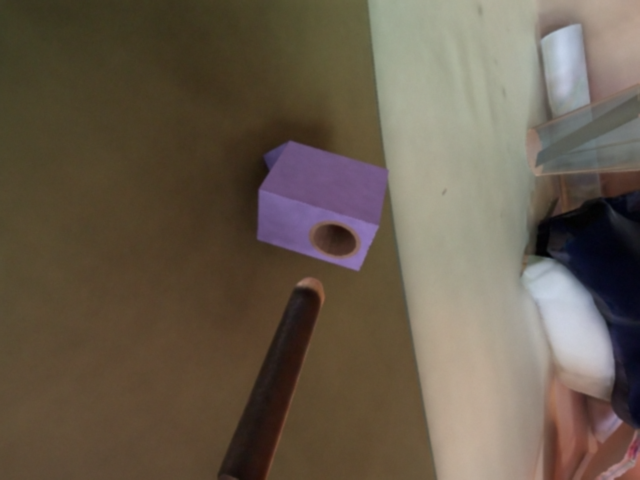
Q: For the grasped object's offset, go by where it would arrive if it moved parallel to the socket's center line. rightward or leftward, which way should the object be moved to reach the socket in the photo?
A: rightward

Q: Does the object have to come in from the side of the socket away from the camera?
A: Yes

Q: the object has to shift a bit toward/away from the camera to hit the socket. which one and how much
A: toward, 5.3 mm
